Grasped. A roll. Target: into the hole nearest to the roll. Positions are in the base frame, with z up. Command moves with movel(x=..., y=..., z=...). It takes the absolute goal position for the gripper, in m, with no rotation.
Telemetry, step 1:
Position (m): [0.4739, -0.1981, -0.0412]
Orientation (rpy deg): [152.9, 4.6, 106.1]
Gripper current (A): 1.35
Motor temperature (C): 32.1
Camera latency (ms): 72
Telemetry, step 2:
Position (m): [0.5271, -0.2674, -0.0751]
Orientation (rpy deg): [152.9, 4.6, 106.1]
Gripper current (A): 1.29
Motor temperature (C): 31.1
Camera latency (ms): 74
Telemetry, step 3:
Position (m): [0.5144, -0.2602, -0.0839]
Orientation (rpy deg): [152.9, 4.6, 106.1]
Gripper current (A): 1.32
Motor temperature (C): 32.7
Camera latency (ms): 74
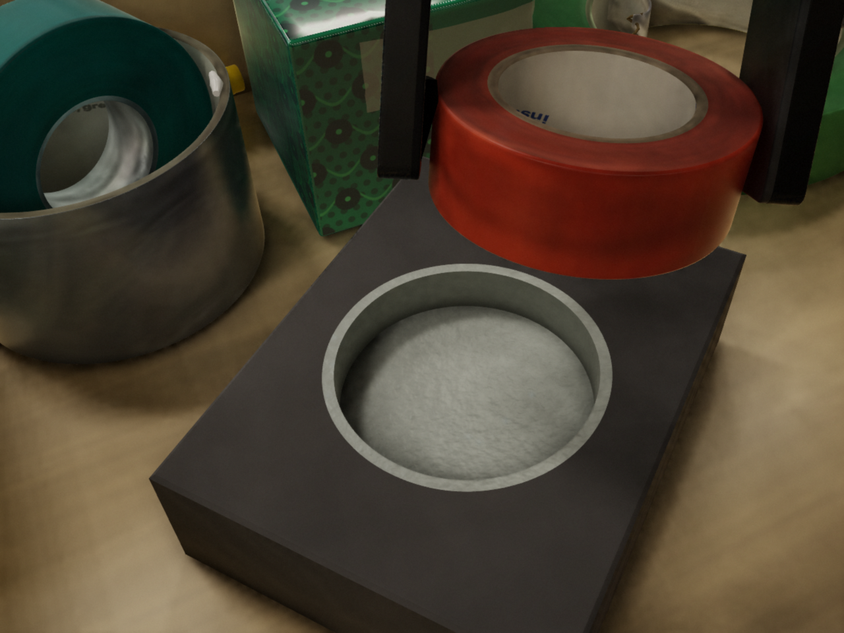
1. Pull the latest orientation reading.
[152.9, 4.6, 106.1]
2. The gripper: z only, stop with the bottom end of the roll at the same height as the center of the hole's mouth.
movel(x=0.5144, y=-0.2602, z=-0.1233)
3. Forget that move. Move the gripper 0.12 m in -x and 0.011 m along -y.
movel(x=0.3944, y=-0.2712, z=-0.0839)
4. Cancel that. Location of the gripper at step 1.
[0.4739, -0.1981, -0.0412]
